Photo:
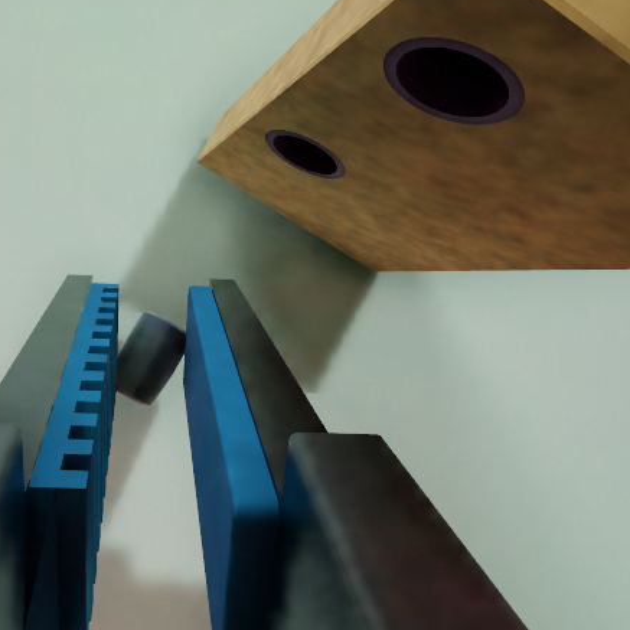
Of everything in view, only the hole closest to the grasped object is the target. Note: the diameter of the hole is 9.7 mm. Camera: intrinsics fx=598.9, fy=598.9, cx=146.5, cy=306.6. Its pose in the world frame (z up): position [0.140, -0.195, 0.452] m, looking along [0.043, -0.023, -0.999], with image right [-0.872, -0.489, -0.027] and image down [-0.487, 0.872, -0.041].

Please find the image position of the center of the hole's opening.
(304, 155)

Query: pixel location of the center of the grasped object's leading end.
(168, 323)

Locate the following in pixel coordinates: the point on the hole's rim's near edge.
(312, 143)

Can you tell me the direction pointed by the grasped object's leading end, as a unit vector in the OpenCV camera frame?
[0.50, -0.85, 0.14]

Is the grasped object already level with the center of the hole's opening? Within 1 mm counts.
No

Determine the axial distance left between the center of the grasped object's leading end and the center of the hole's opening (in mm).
30 mm

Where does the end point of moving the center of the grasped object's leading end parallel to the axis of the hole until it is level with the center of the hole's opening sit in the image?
(264, 150)

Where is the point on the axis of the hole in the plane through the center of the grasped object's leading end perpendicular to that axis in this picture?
(201, 341)

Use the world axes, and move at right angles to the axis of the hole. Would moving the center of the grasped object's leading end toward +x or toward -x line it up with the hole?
-x

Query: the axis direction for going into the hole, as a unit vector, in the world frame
[0.00, -1.00, 0.00]

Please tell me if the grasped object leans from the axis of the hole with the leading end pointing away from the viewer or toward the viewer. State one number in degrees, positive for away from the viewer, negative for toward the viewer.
7.0

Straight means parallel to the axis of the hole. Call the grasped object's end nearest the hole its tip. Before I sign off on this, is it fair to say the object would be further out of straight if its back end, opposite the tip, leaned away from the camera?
No

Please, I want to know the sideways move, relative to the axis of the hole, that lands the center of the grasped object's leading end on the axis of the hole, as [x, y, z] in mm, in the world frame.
[-5.1, 0.0, 6.0]

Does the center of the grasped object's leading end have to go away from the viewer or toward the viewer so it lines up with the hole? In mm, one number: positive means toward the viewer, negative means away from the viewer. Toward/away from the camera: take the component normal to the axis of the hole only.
6

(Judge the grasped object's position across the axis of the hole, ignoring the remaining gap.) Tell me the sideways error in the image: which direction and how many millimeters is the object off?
Left, 5 mm

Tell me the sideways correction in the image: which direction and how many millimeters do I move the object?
Right, 5 mm

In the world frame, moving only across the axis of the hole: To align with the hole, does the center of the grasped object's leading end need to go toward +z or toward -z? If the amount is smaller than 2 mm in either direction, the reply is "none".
+z

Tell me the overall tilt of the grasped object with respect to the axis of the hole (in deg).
7.1°
